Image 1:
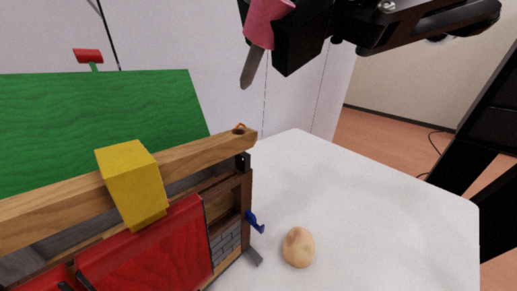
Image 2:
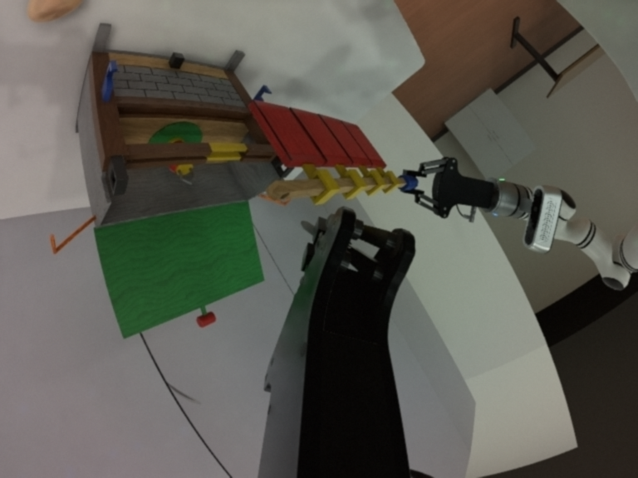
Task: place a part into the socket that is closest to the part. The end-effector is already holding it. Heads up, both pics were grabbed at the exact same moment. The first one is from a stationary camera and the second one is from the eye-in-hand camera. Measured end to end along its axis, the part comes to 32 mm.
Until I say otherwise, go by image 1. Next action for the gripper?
Swing the part's rear end 18.0° left and 19.4° farther from the camera, pivoting on its leading end. Move the part 2.0 mm left. Then slide it straight in.
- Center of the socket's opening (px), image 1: [238, 131]
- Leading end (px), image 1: [242, 88]
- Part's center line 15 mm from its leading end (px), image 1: [255, 53]
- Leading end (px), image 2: [301, 221]
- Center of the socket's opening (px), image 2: [285, 195]
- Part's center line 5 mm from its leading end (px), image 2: [307, 226]
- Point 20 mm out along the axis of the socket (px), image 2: [301, 222]
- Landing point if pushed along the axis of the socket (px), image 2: [284, 194]
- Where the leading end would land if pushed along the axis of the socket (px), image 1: [242, 132]
